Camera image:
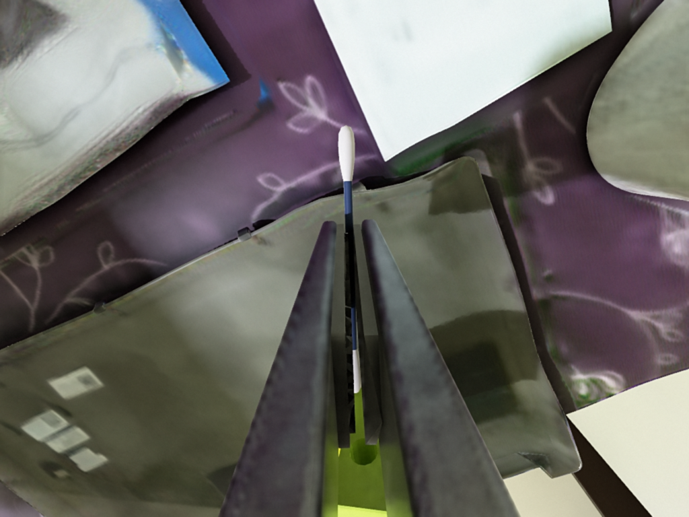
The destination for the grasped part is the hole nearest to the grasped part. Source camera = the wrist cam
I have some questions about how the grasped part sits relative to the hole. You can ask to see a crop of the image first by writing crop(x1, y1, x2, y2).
crop(220, 277, 460, 517)
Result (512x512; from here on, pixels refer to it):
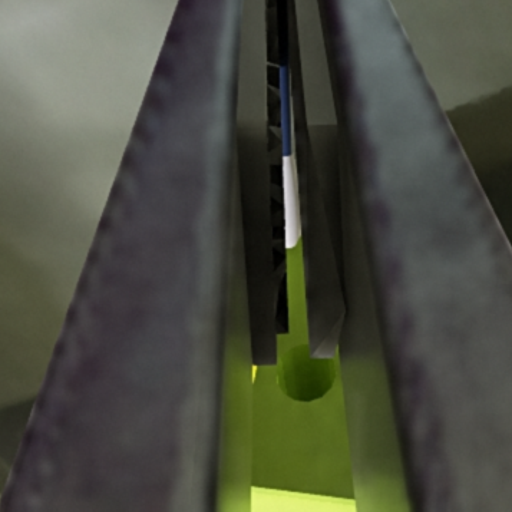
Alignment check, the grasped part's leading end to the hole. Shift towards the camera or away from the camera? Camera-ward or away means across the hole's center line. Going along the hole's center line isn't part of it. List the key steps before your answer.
Leading end at (287, 246), hole at (305, 371)
Gap along the axis ≈ 28.7 mm
Pushed straight in, it lands at (307, 384)
Its miss has a component of 12.3 px towards the camera
Scale that way ≈ 5.69 px/mm
Offset = 12.3 / 5.69 = 2.2 mm
So: away
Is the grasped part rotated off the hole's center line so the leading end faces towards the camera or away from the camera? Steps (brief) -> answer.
If it were straight, the grasped part would be seen about 47° from end-on
It's seen about 57° from end-on
Its back end leans 57 - 47 = 10° away from the camera, so its leading end points towards the camera
So: towards
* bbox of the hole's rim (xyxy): [276, 344, 336, 401]
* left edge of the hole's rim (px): (275, 376)
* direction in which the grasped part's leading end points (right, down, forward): [0.04, 0.99, 0.16]
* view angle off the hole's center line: 38°
